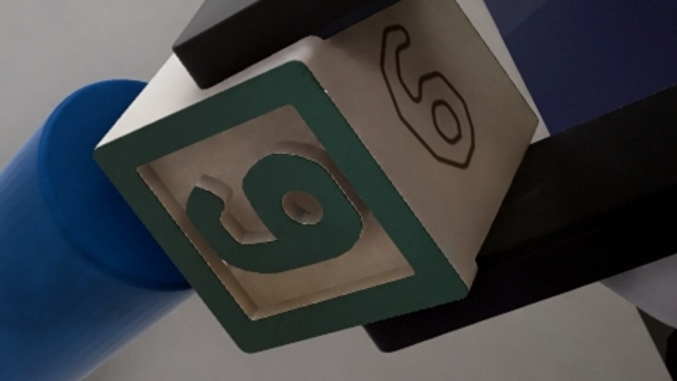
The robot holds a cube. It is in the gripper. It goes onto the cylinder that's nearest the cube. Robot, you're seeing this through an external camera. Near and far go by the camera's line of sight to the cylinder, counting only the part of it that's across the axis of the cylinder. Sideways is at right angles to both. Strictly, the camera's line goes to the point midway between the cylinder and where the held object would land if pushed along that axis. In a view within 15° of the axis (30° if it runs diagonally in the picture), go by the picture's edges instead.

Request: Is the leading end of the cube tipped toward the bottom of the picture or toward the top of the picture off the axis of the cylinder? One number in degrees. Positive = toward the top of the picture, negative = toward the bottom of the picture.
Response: 15
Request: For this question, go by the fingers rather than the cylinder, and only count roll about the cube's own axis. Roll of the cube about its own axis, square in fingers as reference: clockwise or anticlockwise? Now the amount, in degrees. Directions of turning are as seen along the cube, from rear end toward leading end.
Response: Anticlockwise, 2°
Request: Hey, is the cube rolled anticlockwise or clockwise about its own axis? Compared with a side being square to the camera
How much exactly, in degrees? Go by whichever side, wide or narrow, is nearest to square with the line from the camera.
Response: Anticlockwise, 23°
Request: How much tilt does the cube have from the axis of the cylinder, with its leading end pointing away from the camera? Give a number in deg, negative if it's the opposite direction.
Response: -9
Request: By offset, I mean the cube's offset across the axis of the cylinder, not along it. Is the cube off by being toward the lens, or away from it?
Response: Away from the lens, 2.1 mm.
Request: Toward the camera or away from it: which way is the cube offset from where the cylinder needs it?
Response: Away
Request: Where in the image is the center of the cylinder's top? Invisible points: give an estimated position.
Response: [150, 177]
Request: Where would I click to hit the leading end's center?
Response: [220, 177]
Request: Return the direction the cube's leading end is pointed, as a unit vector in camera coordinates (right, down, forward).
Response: [-0.63, 0.35, 0.70]
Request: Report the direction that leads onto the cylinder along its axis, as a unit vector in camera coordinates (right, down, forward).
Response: [-0.37, 0.50, 0.78]
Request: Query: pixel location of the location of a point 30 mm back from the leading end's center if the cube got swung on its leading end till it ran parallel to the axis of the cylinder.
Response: [364, 53]
